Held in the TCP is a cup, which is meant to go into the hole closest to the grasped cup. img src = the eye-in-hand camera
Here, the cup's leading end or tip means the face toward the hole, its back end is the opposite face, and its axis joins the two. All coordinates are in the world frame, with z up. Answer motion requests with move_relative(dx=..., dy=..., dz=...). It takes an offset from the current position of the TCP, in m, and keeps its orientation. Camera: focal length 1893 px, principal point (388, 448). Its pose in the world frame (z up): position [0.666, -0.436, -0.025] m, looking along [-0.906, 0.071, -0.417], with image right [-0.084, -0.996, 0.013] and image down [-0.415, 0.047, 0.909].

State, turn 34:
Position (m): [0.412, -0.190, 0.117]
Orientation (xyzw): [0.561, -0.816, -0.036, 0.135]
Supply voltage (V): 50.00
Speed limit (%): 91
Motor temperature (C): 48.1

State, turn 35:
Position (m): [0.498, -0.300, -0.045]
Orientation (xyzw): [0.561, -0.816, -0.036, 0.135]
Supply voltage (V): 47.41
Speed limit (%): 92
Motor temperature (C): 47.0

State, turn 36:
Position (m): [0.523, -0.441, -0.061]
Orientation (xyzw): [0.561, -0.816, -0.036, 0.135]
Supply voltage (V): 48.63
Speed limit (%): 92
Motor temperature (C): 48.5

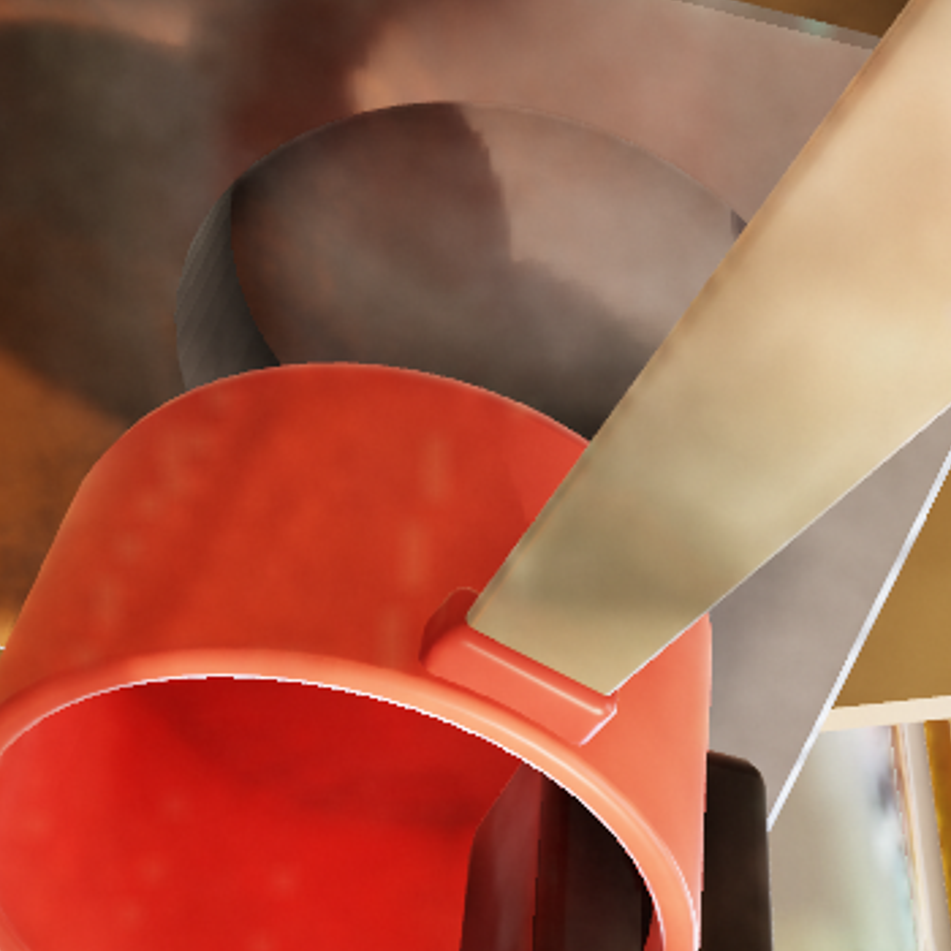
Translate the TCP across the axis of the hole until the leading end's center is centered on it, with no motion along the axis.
move_relative(dx=0.004, dy=-0.004, dz=-0.001)
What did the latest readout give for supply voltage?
48.63 V
